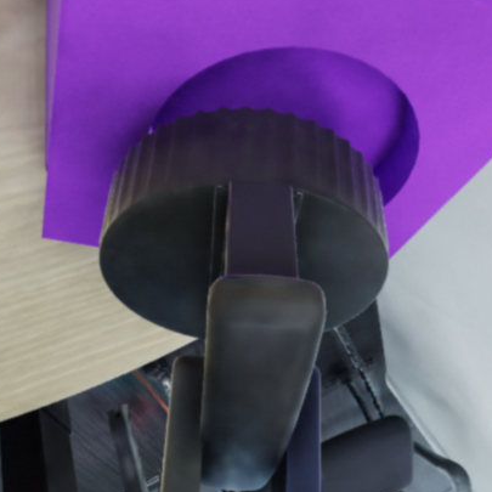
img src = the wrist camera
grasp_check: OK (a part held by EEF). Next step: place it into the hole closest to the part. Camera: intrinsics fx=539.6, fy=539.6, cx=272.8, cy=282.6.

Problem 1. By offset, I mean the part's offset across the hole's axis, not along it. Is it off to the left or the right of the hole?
left

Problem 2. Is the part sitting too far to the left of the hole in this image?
Yes

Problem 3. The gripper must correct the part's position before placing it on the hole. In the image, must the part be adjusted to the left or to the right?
To the right

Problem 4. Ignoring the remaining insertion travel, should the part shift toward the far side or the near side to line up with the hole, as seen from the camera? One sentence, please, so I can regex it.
It should shift toward the near side.

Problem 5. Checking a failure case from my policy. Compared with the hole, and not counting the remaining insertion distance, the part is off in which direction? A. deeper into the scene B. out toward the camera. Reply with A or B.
A

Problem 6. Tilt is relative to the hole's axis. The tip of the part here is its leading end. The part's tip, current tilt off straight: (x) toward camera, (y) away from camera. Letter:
y

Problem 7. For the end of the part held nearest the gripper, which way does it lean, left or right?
left
